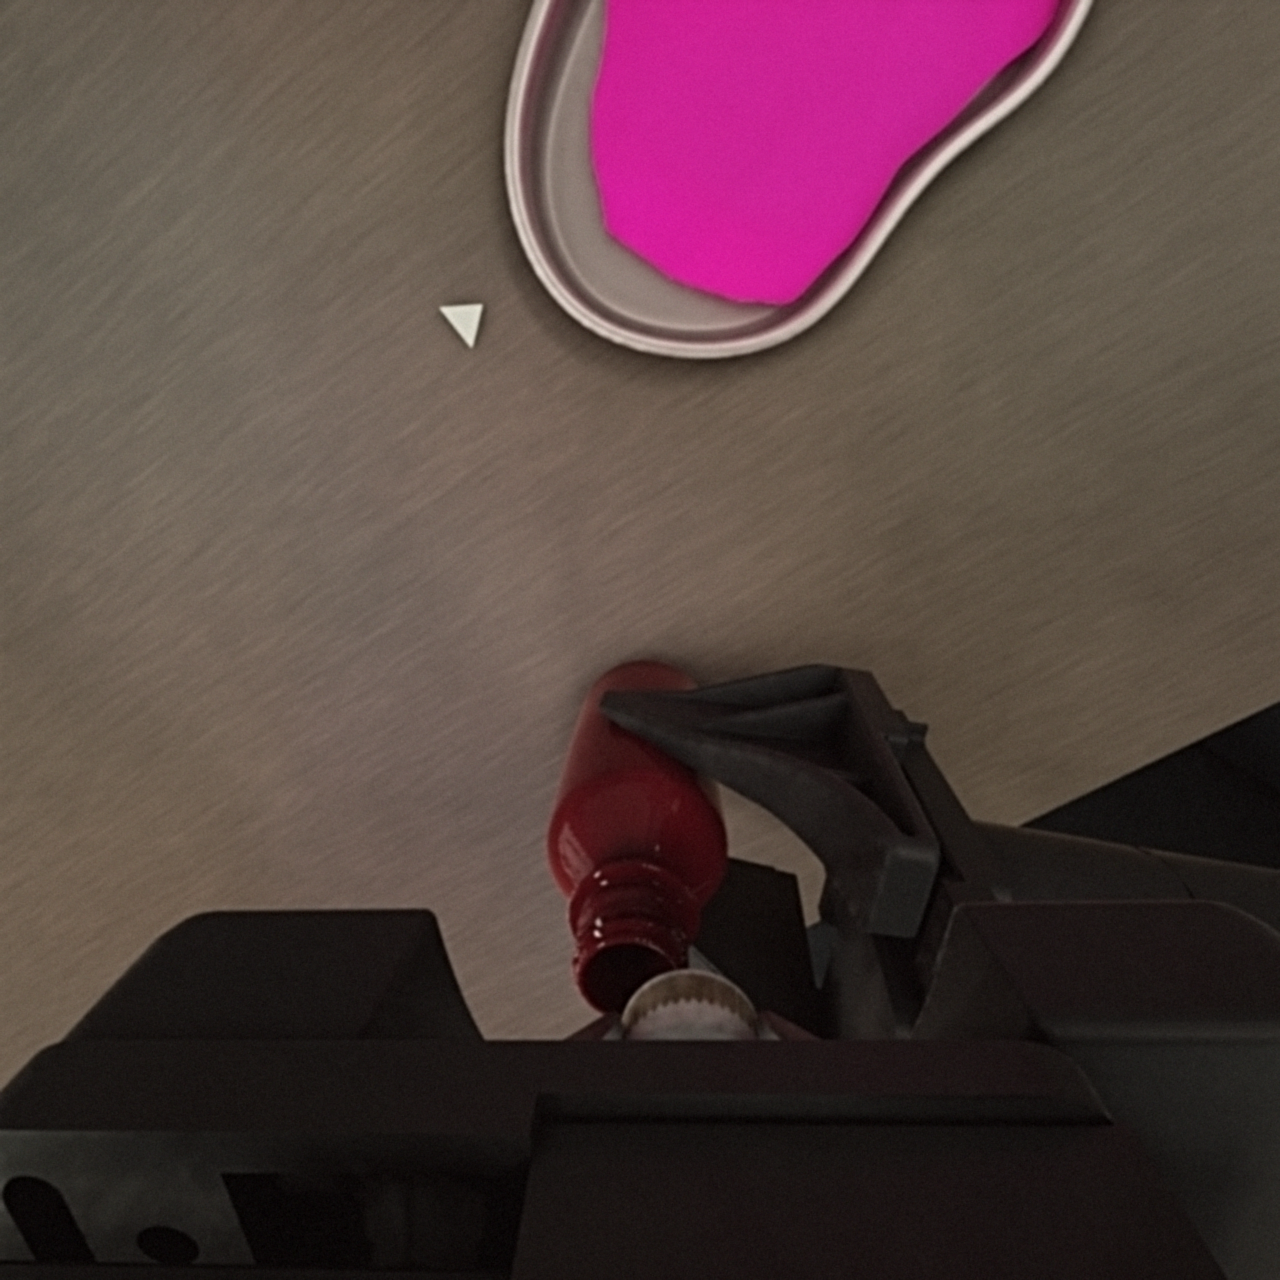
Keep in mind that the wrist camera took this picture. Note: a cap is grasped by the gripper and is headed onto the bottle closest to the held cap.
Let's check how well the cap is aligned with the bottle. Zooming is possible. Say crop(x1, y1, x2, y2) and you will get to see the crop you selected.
crop(440, 810, 820, 1190)
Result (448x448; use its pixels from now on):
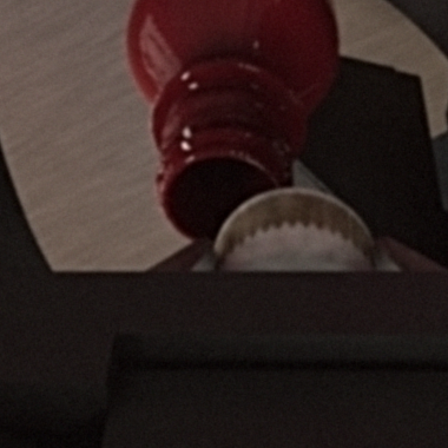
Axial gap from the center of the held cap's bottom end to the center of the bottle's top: 6.8 mm
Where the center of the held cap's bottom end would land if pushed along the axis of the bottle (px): [293, 232]
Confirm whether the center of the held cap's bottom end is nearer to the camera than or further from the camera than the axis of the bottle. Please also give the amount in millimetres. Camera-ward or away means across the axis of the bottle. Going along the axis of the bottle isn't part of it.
7.2 mm further
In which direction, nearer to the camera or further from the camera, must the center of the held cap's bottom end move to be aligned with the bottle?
Nearer
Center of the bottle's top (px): [223, 201]
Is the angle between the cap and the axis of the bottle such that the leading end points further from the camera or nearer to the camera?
Further
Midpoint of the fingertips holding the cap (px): [287, 259]
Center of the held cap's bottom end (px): [294, 262]
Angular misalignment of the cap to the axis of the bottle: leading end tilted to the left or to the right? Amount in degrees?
0 degrees
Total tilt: 12 degrees
